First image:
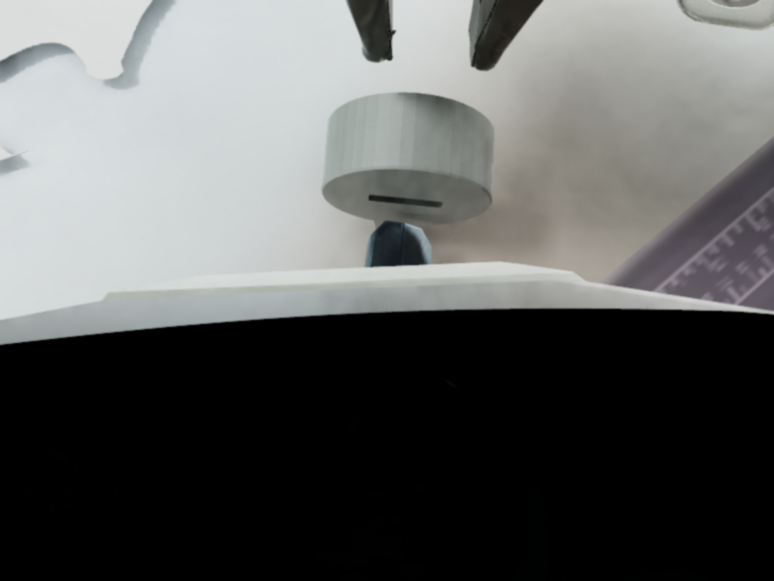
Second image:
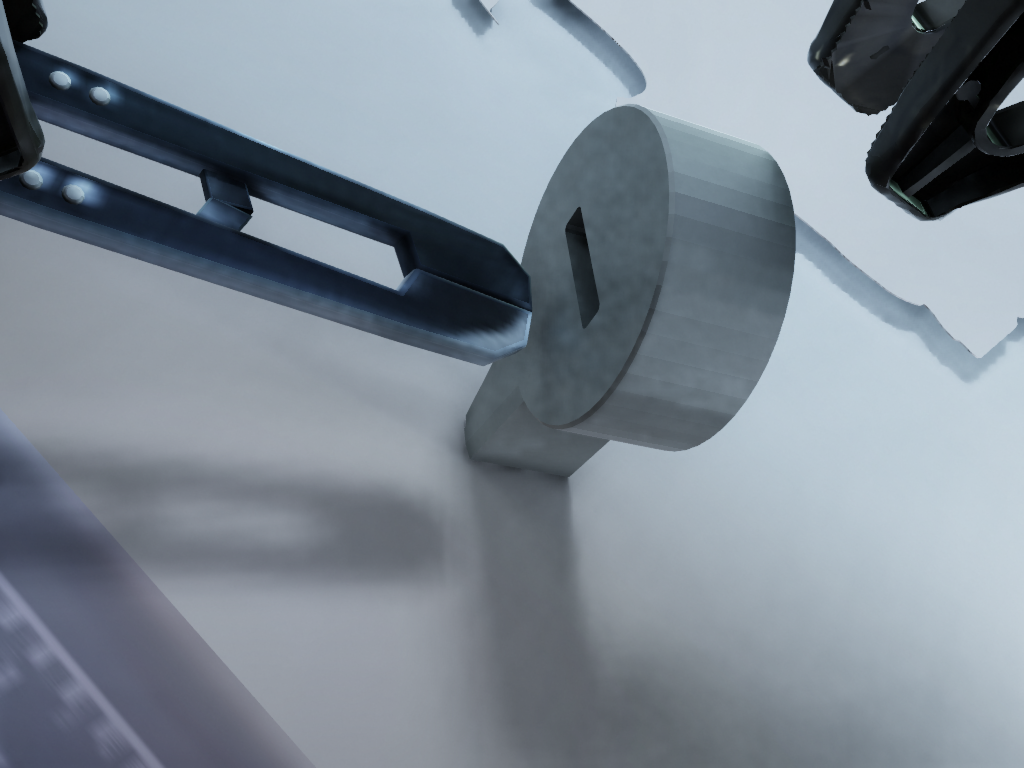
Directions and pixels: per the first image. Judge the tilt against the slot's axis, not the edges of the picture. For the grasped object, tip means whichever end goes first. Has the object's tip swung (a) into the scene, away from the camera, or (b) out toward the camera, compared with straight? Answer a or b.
a
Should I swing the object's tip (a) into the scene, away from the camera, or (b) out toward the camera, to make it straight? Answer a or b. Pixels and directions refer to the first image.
b
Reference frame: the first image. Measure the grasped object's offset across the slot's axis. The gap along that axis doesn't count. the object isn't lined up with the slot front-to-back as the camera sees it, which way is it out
back, away from the camera
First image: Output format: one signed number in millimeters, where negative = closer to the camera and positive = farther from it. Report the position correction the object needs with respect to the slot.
-12
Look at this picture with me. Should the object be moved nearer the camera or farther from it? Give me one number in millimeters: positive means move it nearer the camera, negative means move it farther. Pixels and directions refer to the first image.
+12 mm
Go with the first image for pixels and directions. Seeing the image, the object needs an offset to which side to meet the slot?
The right
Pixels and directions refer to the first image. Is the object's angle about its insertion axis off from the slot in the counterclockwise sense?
No.
